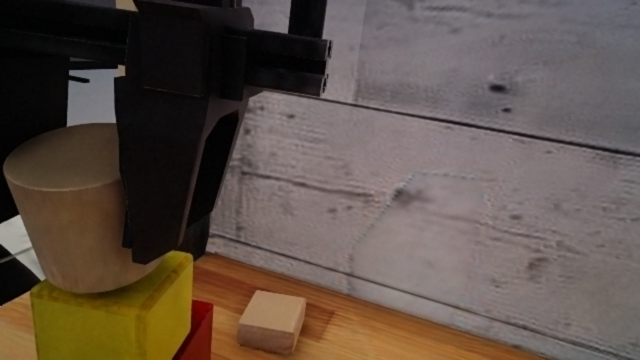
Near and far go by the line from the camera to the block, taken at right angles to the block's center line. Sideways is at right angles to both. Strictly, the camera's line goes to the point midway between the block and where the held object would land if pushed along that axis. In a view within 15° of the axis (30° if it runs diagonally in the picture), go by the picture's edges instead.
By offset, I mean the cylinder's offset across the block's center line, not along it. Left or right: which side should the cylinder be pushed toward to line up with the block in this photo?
right
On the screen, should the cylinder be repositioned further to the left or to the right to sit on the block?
It should be repositioned further to the right.
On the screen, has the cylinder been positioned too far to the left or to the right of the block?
It has been positioned too far to the left.
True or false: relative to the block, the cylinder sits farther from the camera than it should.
False
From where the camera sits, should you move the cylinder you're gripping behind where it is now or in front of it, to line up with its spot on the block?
Behind
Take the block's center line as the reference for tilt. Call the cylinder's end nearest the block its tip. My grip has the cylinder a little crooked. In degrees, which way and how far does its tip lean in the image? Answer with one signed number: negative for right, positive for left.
-7°
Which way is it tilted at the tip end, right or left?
right
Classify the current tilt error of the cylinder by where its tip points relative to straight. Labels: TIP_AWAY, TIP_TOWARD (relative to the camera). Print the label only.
TIP_AWAY
